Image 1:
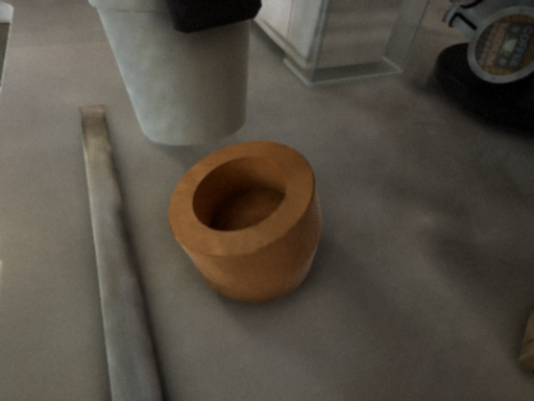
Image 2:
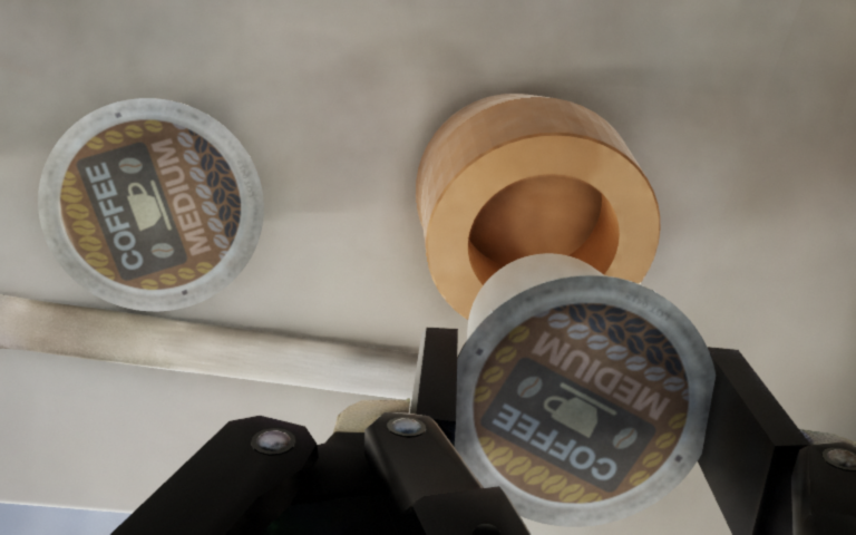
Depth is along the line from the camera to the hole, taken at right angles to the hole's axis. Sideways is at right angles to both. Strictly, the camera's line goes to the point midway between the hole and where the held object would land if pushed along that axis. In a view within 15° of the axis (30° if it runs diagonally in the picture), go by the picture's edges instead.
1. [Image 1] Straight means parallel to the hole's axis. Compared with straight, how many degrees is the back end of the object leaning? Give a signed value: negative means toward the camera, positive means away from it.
+6°
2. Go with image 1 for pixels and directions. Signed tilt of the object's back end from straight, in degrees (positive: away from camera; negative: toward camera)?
+6°
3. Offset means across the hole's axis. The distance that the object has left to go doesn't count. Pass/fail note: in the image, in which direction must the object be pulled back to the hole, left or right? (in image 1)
Right
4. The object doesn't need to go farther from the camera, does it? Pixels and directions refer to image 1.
No, it doesn't.
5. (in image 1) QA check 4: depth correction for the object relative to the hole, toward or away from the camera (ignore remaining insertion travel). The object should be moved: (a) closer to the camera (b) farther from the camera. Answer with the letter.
a
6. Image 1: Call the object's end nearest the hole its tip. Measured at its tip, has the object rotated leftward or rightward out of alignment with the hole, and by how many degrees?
Leftward, 15°
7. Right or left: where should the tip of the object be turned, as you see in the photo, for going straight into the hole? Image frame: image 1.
right
